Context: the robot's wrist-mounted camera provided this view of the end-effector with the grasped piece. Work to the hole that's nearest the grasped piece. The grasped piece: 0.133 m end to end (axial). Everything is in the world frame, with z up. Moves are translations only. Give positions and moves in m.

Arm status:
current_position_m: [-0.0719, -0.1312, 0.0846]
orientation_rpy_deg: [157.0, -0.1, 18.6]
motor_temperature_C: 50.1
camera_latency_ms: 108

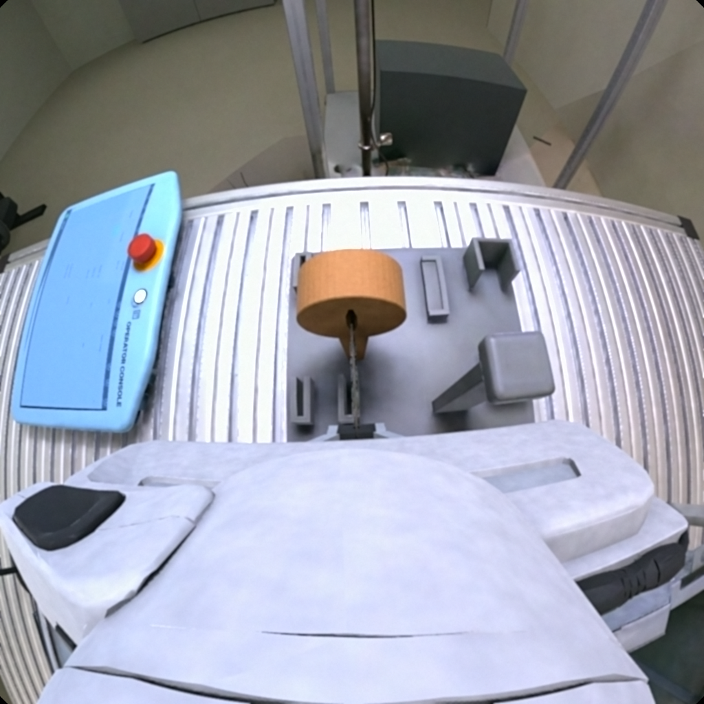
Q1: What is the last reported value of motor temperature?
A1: 50.1 C
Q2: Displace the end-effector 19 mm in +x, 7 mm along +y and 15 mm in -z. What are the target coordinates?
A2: [-0.0529, -0.1242, 0.0696]
